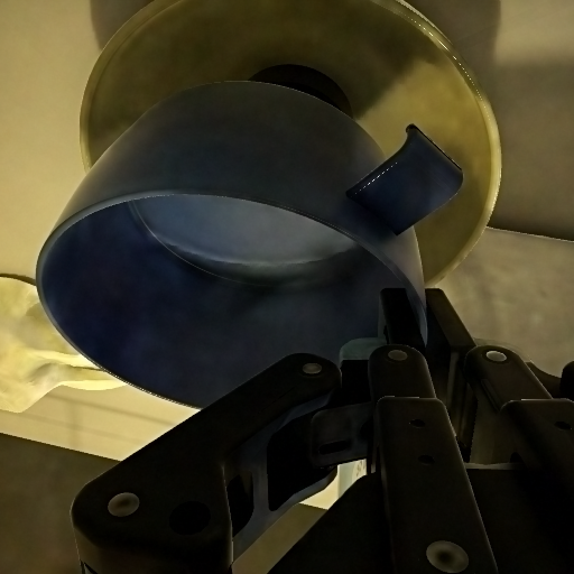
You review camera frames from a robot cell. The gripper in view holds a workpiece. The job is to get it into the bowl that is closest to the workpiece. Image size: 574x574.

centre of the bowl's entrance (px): x=283, y=190
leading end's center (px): x=258, y=200
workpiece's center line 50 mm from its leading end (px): x=231, y=324
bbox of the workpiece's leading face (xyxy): [121, 77, 397, 285]
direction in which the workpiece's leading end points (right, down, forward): [0.12, -0.78, 0.62]
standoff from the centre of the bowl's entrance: 9 mm
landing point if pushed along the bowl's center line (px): x=263, y=183
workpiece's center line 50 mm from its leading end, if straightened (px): x=228, y=315
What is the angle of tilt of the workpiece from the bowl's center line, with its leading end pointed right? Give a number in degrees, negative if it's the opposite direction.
-1.7
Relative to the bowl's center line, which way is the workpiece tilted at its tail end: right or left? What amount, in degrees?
right, 1.7°
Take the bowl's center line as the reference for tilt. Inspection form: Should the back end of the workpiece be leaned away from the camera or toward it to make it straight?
The back end should be leaned 3.8° toward the camera.
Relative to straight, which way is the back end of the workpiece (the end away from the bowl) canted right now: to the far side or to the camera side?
Far side
